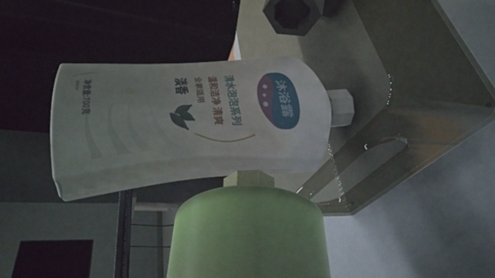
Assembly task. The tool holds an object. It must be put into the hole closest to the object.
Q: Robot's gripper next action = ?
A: Tilt the object's rear end 12° left, pivoting on its leading end. Shift the object 0.008 m to the near side. Then guide it straight in.
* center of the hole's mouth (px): [291, 13]
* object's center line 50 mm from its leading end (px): [248, 271]
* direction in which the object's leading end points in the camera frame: [0.01, -0.79, 0.61]
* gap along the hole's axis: 0.161 m
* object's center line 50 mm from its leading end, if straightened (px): [227, 269]
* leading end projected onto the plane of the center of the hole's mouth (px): [290, 21]
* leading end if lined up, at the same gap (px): [250, 176]
